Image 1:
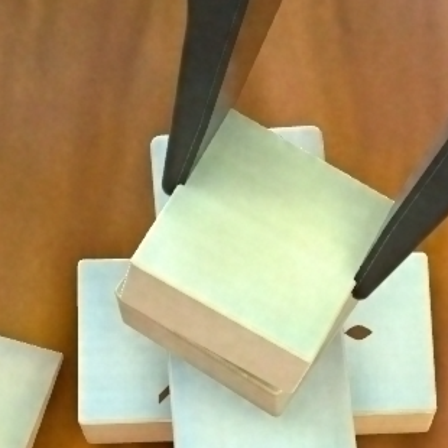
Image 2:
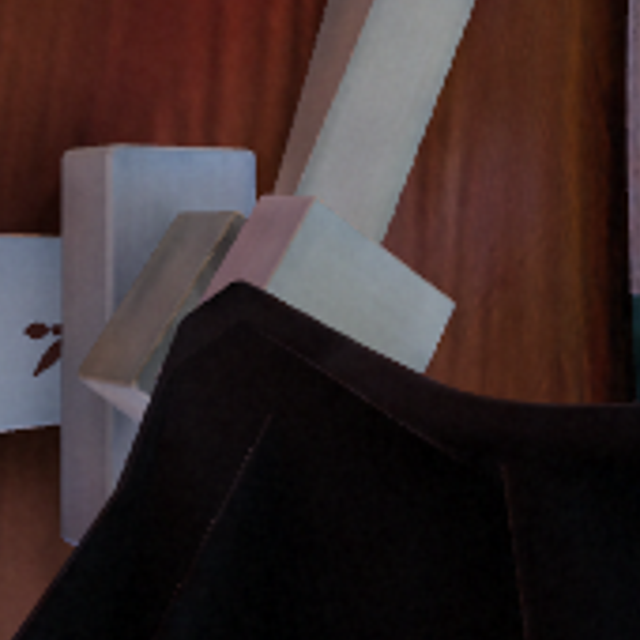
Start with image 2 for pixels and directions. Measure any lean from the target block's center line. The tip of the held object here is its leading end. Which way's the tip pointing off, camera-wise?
Away from the camera.
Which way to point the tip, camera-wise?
Toward the camera.
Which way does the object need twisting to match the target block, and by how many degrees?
Clockwise, 5.1°
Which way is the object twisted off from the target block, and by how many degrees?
Counterclockwise, 5.1°
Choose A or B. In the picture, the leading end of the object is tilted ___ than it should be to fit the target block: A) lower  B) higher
B
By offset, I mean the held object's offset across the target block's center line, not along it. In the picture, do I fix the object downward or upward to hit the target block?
Fix it downward in the picture.
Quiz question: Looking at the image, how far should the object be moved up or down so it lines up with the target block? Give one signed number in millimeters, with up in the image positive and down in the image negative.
-3 mm
